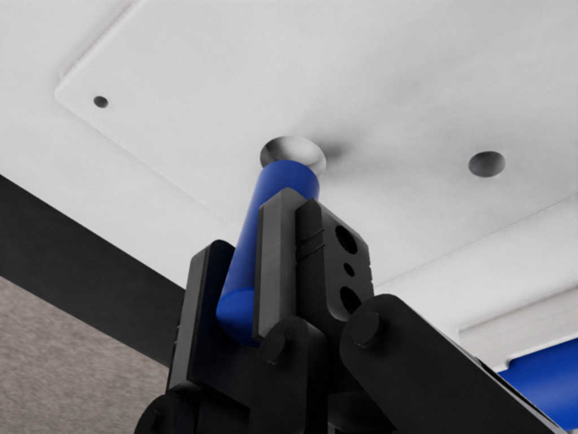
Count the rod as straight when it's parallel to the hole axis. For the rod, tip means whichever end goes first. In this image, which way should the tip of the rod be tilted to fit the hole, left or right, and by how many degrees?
Left, 2.0 degrees

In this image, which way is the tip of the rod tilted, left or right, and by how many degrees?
Right, 2.0 degrees

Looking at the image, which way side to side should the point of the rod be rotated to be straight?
Left

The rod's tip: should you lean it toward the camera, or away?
toward

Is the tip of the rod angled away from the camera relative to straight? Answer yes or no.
yes

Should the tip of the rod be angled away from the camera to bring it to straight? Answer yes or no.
no
